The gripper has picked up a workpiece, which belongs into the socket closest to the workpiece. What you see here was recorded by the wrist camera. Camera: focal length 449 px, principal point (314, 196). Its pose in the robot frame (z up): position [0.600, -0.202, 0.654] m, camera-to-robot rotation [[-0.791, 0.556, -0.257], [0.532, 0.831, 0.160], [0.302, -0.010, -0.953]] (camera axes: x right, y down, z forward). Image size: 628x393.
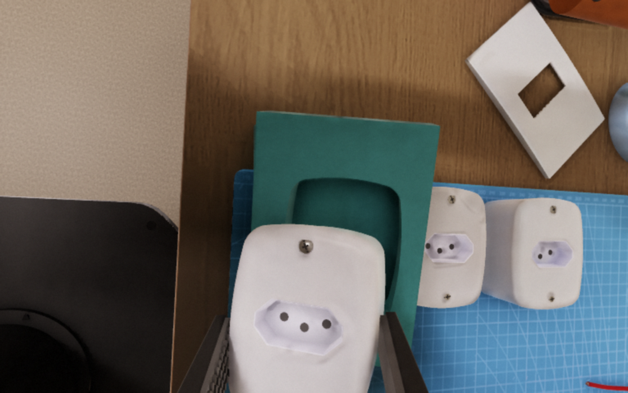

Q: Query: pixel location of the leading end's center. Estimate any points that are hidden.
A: (324, 305)
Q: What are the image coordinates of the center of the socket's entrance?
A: (340, 254)
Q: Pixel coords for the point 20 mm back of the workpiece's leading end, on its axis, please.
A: (314, 313)
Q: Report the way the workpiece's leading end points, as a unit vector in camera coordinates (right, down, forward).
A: [0.26, 0.05, 0.97]
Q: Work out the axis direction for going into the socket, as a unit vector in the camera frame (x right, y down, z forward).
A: [0.14, -0.20, 0.97]
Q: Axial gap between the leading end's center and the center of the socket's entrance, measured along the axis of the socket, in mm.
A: 14.6 mm
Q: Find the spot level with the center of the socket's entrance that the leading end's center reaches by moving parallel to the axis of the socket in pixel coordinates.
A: (327, 293)
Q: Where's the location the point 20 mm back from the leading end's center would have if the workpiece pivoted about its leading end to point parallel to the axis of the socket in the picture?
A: (319, 323)
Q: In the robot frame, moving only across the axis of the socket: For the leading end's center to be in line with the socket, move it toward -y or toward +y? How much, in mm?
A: -y, 15.4 mm
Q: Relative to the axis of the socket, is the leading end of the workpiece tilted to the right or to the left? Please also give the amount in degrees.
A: Right, 10 degrees
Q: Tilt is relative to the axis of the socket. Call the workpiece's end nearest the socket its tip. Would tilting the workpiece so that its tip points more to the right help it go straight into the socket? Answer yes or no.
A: no
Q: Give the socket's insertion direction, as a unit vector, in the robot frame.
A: [-0.47, 0.06, -0.88]
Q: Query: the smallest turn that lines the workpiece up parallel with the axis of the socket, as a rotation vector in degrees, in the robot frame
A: [-14, 1, 7]
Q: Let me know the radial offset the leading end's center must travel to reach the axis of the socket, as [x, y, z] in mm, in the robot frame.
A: [-15.9, -15.4, 7.4]
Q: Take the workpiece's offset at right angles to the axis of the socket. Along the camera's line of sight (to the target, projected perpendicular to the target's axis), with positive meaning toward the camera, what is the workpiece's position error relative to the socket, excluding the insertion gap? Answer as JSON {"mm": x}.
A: {"mm": -23.3}
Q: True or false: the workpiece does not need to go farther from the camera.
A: True
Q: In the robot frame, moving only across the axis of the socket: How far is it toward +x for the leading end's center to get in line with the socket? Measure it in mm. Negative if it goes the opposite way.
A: -15.9
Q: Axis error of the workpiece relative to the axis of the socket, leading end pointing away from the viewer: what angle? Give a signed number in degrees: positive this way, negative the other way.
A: 12
